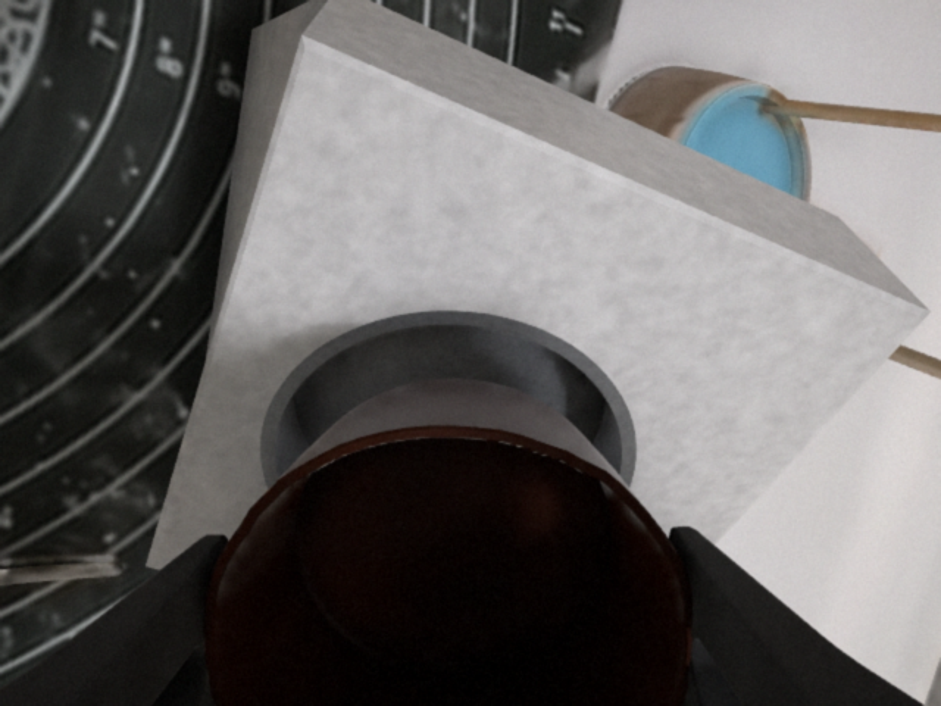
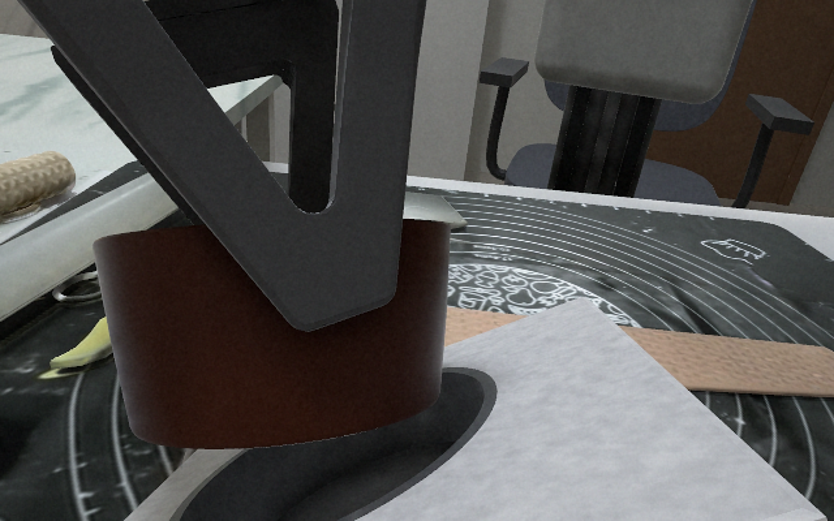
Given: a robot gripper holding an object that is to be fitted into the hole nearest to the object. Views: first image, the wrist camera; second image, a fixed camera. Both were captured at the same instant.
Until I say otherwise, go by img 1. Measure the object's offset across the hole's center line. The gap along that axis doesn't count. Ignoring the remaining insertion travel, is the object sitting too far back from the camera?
Yes.

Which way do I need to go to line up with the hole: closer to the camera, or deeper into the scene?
Closer to the camera.

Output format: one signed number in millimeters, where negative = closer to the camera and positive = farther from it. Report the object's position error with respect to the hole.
4.2

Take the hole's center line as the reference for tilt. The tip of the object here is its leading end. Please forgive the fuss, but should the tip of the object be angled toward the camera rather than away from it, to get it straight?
Yes

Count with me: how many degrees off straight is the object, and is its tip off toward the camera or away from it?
19 degrees, away from the camera.

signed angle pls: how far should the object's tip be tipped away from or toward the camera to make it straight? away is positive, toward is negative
-19°

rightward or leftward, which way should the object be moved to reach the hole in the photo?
leftward

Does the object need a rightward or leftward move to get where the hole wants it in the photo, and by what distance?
Leftward, 1.0 mm
